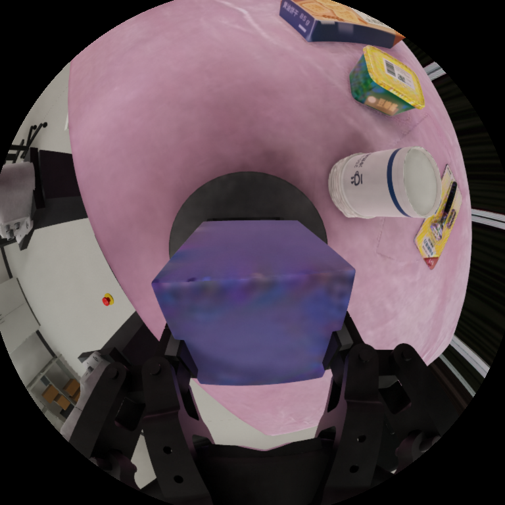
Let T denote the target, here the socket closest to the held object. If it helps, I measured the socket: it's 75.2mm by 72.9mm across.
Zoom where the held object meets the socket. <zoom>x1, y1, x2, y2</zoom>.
<zoom>110, 120, 360, 370</zoom>
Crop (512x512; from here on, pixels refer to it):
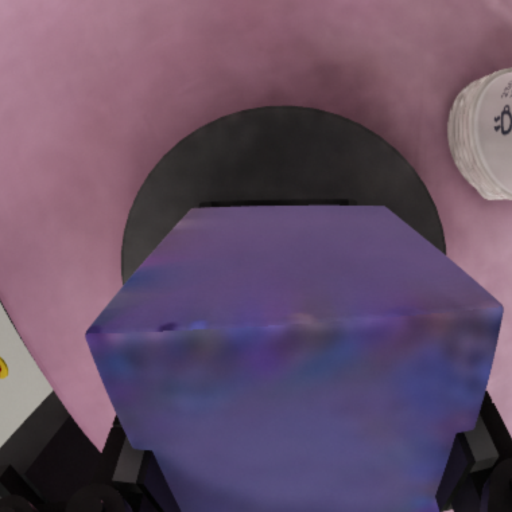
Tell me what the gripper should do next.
Tilt the held object's back end 6 degrees to the near side, pivoting on its leading end. Shift the held object 5 mm left and 3 mm to the far side. Then guide it straight in.
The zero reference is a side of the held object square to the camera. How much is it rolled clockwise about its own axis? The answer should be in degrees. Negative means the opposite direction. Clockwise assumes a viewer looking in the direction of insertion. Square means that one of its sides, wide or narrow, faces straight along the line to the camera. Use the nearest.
1
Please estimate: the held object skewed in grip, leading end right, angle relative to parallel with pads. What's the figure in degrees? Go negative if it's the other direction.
0
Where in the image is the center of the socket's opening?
(282, 282)
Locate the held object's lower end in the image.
(293, 301)
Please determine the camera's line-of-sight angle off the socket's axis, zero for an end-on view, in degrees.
17
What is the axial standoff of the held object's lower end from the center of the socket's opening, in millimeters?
35
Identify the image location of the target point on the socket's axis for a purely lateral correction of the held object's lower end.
(279, 309)
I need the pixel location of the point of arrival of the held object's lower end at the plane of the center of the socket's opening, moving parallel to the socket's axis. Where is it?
(292, 275)
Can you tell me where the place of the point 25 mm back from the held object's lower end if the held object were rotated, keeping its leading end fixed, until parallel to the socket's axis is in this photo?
(293, 330)
